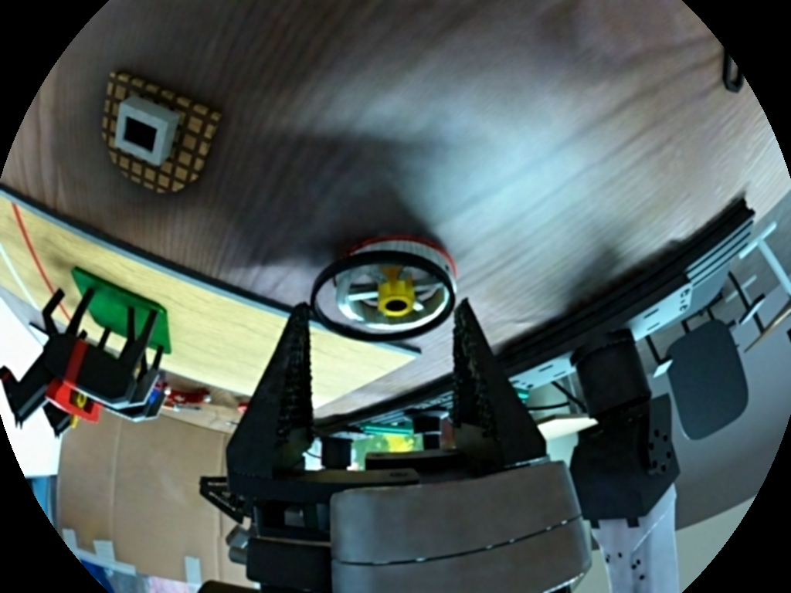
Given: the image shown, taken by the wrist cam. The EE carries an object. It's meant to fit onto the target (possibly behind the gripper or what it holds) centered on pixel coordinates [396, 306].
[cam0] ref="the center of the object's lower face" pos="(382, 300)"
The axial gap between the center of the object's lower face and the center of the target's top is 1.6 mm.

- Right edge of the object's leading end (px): (452, 297)
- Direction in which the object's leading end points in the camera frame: [-0.05, -0.81, 0.59]
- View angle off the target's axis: 55.9 degrees
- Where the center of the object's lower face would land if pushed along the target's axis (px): (382, 298)
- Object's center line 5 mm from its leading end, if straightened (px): (382, 308)

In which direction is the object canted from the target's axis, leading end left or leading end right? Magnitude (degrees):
0.5 degrees left

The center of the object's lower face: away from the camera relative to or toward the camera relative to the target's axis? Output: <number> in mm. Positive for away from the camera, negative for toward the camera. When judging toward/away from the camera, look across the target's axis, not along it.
-8

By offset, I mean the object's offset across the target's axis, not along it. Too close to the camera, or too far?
Too close.

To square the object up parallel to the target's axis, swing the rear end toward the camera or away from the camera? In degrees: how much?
0.0 degrees
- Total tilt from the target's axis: 0.5 degrees
